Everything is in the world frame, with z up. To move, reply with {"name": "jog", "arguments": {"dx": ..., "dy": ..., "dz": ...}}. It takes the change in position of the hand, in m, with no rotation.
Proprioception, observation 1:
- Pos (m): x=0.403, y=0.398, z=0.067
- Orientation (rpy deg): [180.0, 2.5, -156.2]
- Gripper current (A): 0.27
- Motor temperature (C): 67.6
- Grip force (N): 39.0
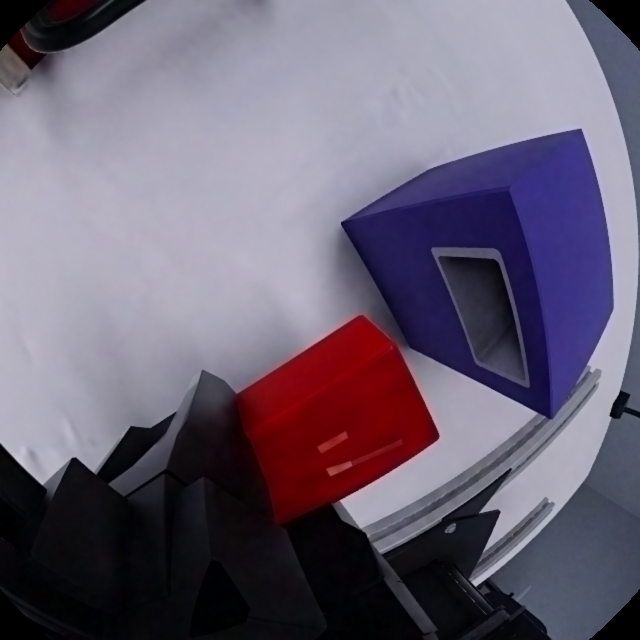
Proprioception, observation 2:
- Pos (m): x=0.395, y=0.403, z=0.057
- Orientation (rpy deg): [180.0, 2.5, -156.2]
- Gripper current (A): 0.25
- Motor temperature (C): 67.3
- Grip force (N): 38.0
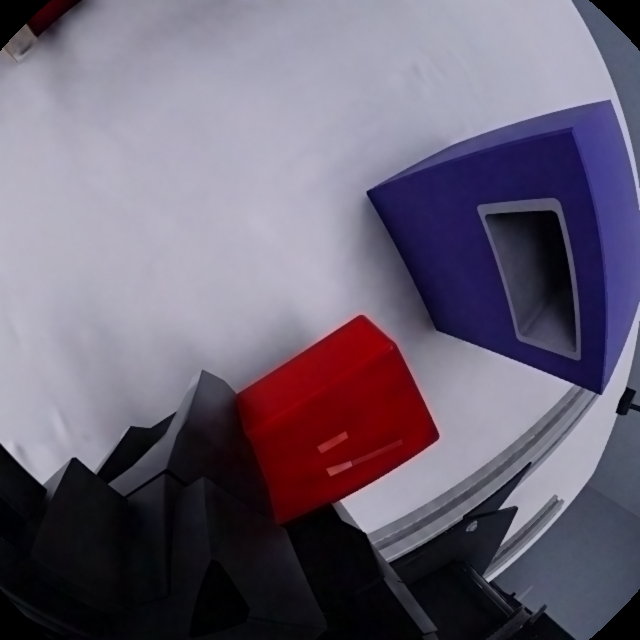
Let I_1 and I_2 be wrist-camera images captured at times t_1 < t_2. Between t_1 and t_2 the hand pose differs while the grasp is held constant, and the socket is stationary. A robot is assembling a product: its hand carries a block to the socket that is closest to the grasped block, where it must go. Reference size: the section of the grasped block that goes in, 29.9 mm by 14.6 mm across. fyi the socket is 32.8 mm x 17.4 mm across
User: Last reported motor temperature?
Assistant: 67.3 C
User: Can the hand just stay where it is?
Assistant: {"name": "jog", "arguments": {"dx": 0.000, "dy": 0.000, "dz": 0.000}}
